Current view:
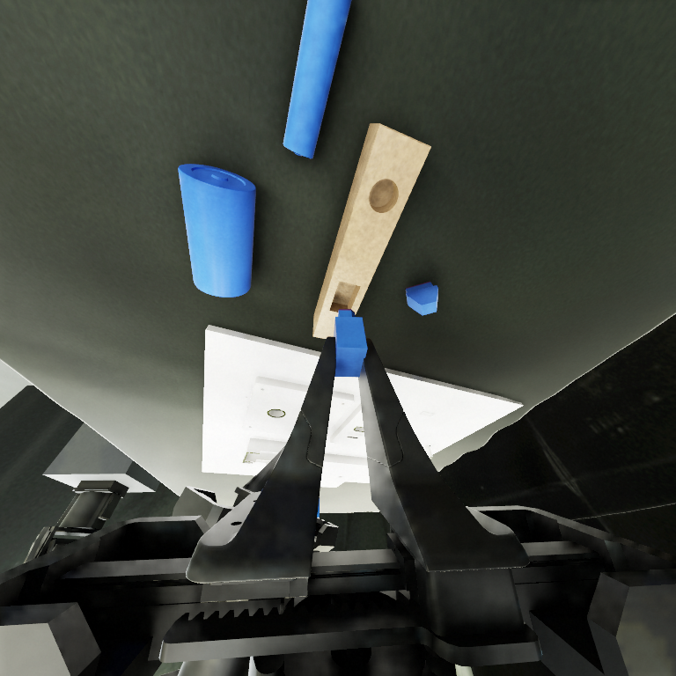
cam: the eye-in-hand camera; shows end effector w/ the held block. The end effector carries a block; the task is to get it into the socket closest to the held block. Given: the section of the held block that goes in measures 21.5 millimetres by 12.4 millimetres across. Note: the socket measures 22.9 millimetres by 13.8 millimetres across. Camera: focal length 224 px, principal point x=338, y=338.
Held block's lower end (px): x=345, y=321
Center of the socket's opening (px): x=344, y=299
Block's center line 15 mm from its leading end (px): x=347, y=343
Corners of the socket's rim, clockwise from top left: x=339, y=280, x=360, y=286, x=348, y=314, x=329, y=310
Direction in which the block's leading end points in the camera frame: [-0.04, -0.73, 0.68]
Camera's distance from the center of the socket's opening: 14.6 cm
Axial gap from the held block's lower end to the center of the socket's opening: 31.8 mm
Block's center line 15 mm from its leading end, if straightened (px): x=347, y=342
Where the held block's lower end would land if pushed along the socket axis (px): x=341, y=288

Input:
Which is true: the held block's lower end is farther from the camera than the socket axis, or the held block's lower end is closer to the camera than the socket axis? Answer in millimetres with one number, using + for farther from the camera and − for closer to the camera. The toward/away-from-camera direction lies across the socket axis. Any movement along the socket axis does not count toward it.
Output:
-7.7

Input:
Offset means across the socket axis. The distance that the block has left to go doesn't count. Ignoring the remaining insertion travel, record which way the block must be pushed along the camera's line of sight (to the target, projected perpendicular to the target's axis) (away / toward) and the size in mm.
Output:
Away, 7.7 mm

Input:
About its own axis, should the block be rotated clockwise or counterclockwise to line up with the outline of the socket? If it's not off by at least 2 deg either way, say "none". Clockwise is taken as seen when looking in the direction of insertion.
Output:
Clockwise

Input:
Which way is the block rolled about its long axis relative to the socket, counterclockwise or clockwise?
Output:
Counterclockwise

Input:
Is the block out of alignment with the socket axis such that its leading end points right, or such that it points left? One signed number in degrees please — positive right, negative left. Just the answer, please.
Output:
0

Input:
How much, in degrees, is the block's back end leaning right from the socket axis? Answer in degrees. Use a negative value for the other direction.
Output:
0

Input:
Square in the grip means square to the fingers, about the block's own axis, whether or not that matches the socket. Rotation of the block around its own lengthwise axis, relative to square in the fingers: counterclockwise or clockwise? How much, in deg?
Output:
0 deg
